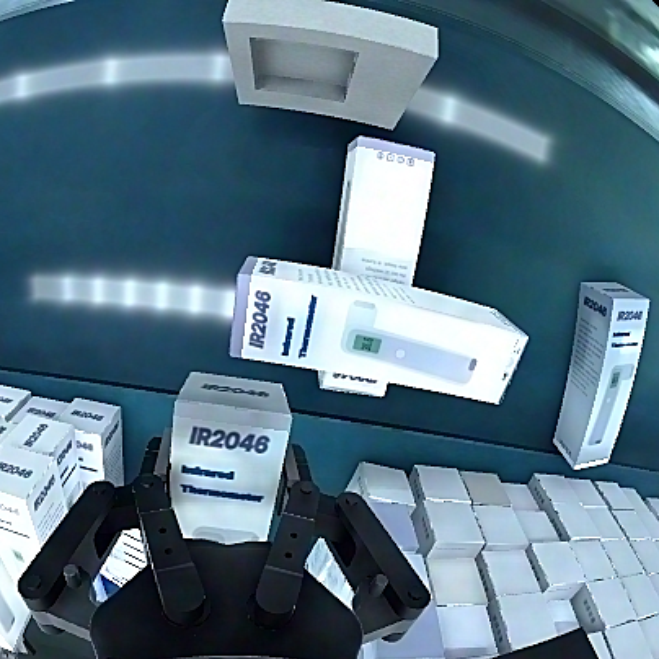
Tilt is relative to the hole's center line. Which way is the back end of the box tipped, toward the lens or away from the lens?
Away from the lens
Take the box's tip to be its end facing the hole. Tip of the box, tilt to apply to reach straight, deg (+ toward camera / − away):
-6°
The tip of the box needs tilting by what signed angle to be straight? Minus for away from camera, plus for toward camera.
-6°
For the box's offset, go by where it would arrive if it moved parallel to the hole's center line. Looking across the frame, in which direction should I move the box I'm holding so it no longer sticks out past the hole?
To the right.
